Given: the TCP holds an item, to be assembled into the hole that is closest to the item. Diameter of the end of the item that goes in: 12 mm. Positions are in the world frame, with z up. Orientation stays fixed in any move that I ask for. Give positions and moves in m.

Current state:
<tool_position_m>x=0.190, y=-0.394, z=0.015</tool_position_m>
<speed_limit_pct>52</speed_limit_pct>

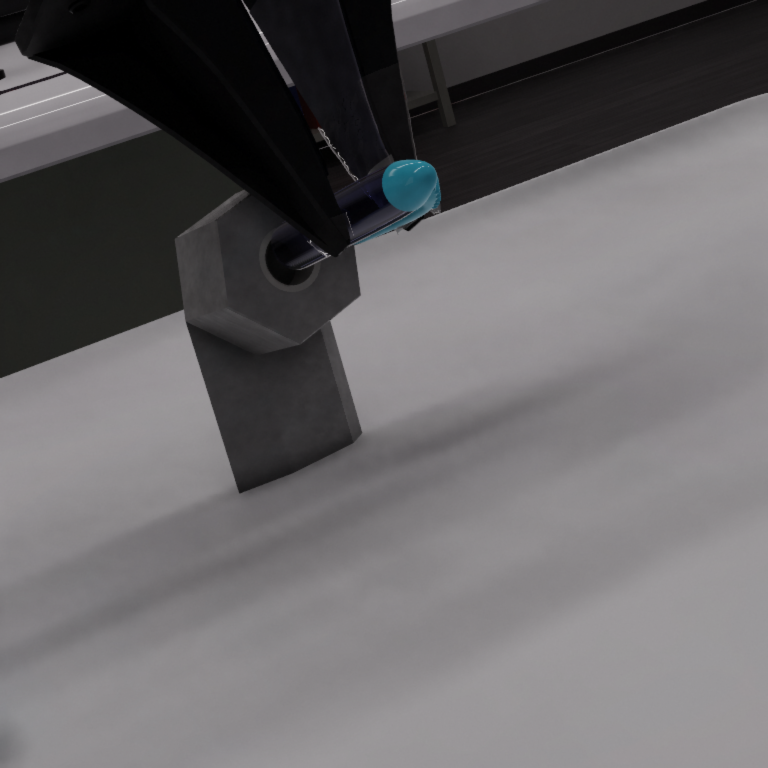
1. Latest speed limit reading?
52%
